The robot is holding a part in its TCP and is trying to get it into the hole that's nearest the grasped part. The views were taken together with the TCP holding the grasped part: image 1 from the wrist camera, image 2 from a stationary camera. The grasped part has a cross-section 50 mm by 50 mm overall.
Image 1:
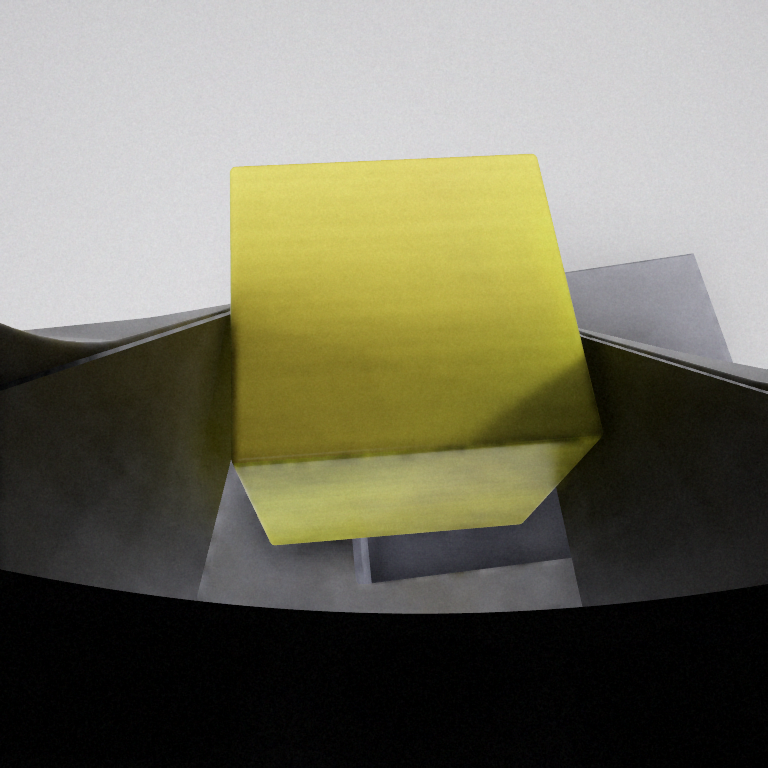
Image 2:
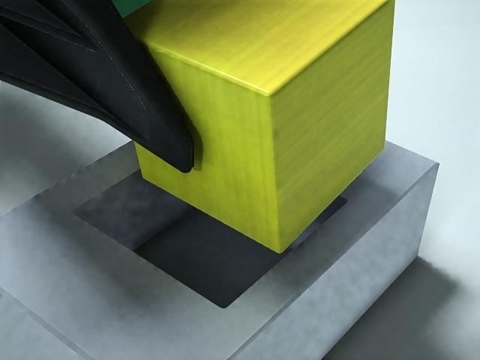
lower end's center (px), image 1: (386, 417)
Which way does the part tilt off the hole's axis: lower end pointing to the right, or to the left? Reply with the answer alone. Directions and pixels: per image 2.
right
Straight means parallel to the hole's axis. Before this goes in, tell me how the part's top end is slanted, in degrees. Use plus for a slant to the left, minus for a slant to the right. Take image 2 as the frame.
+6°
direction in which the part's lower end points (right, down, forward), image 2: [0.08, 0.73, 0.68]
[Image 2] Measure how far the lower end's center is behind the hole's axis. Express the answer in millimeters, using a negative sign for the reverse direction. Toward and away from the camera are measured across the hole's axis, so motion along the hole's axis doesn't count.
11.0
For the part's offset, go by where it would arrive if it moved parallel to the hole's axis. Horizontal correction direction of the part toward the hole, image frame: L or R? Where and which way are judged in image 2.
L
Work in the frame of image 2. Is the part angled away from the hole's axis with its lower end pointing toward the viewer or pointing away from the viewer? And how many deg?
6° away
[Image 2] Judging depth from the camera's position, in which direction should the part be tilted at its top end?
Away from the camera's position
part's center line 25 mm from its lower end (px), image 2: (258, 93)
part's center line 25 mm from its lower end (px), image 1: (393, 364)
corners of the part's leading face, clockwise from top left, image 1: (263, 321), (485, 308), (523, 525), (270, 546)
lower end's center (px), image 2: (264, 164)
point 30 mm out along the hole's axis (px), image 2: (213, 115)
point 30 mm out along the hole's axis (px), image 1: (472, 378)
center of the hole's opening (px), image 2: (212, 205)
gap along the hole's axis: 7.2 mm
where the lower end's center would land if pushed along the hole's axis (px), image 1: (389, 430)
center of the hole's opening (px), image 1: (471, 437)
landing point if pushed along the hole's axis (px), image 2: (262, 184)
